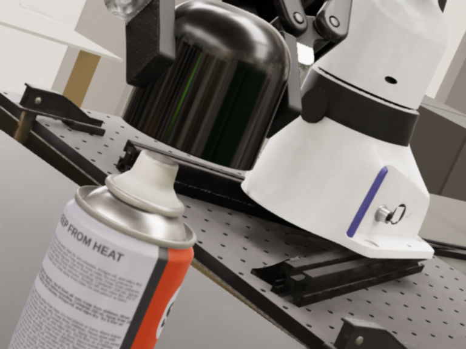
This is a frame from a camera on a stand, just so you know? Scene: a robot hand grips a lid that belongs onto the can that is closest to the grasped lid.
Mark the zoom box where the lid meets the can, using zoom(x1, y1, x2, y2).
zoom(130, 0, 360, 230)
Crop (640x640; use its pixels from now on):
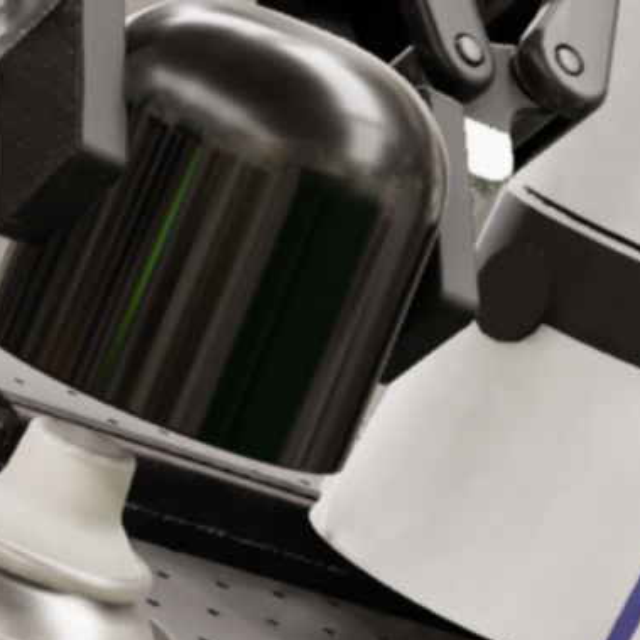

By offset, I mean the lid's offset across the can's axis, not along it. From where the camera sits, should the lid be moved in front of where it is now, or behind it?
behind

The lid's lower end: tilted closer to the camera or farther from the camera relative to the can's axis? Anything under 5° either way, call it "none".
none

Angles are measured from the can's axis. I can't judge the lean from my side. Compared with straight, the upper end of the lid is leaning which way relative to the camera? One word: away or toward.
away

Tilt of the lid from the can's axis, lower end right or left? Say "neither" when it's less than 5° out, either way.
neither

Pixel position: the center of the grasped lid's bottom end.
(158, 394)

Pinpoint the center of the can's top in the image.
(85, 437)

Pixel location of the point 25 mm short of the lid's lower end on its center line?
(229, 222)

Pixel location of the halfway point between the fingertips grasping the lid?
(233, 300)

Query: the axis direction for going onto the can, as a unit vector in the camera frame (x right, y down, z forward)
[-0.39, 0.90, 0.19]

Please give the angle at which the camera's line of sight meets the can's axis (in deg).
78

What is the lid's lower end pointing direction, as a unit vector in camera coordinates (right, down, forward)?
[-0.38, 0.91, 0.15]

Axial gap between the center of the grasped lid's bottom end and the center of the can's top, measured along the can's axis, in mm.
11 mm

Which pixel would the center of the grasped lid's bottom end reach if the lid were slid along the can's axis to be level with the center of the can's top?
(127, 468)

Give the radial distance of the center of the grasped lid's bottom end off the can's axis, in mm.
10
